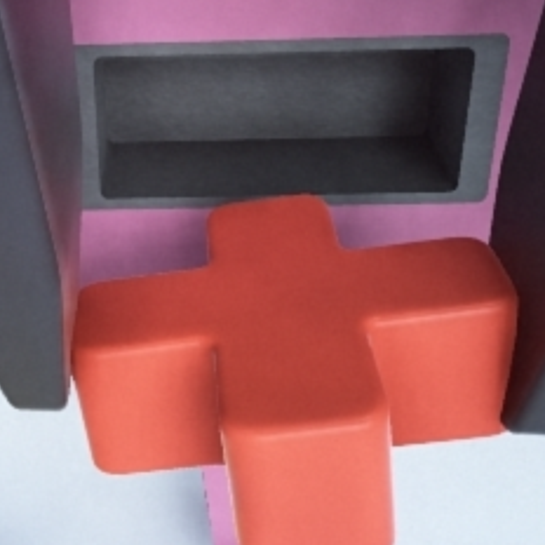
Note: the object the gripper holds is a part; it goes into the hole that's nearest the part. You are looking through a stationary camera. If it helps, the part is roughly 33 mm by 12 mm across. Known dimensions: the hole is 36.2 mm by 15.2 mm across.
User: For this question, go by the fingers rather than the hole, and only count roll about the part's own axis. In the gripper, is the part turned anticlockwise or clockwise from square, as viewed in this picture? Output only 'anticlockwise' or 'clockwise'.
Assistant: anticlockwise
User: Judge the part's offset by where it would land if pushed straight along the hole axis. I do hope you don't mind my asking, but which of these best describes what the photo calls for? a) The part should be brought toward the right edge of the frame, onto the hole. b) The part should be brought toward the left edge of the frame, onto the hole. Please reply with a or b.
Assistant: a
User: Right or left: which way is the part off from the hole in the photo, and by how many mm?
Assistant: Left, 3.5 mm
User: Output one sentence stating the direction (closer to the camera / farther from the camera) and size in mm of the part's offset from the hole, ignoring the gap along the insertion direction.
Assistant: The part is 7.7 mm farther from the camera.
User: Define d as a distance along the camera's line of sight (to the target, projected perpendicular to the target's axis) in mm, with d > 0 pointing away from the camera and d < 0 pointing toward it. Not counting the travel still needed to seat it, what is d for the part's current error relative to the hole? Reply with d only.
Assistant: 7.7
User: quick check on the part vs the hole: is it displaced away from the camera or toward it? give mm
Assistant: away from the camera, 7.7 mm
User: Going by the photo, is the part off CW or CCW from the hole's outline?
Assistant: It's off 7° CCW.
